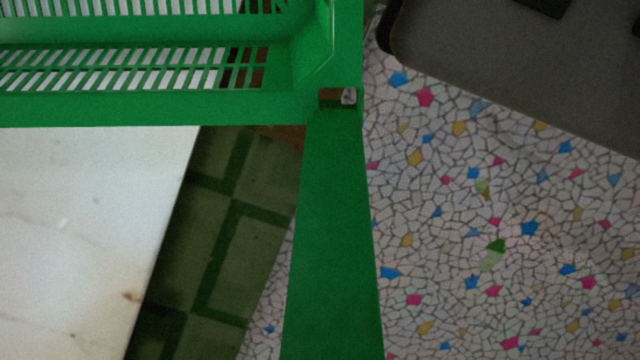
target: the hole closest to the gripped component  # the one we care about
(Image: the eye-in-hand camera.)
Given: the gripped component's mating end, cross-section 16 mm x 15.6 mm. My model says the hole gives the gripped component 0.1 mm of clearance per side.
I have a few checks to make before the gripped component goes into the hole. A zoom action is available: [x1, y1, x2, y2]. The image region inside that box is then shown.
[250, 60, 410, 220]
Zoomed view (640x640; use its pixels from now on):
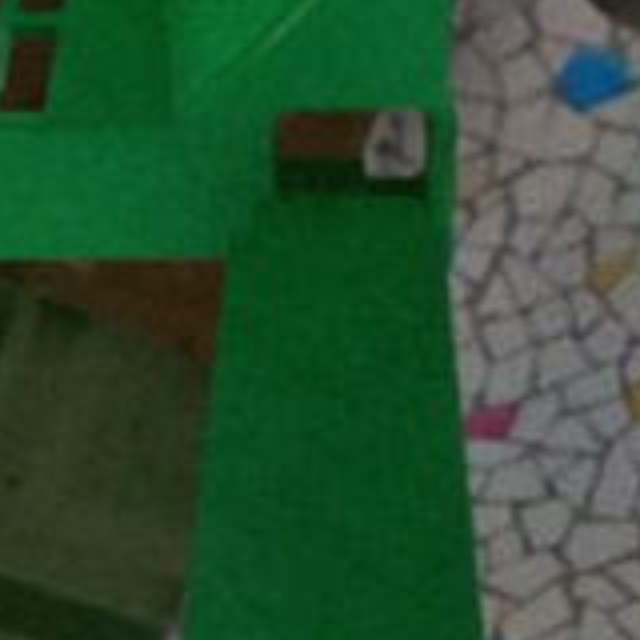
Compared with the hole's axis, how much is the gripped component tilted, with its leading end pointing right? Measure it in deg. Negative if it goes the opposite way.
1
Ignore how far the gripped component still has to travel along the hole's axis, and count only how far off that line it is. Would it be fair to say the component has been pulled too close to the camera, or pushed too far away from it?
pushed
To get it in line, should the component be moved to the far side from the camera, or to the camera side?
To the camera side, 4 mm.
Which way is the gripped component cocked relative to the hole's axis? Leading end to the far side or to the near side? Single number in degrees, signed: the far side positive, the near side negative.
0
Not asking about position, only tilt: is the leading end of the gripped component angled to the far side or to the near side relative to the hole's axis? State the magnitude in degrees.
0°
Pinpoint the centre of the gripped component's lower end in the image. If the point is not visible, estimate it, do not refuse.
(340, 274)
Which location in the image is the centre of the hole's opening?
(357, 189)
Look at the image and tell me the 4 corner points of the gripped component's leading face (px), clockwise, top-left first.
(254, 198), (422, 194), (423, 348), (260, 351)
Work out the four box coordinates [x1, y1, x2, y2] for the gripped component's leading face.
[254, 194, 423, 351]
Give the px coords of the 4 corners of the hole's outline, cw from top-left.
(273, 111), (441, 109), (438, 265), (275, 267)
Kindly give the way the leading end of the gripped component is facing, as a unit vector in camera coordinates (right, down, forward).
[0.02, -0.46, 0.89]
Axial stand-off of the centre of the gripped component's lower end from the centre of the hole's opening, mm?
11 mm
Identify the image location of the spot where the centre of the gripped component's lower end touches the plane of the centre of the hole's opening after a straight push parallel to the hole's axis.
(338, 232)
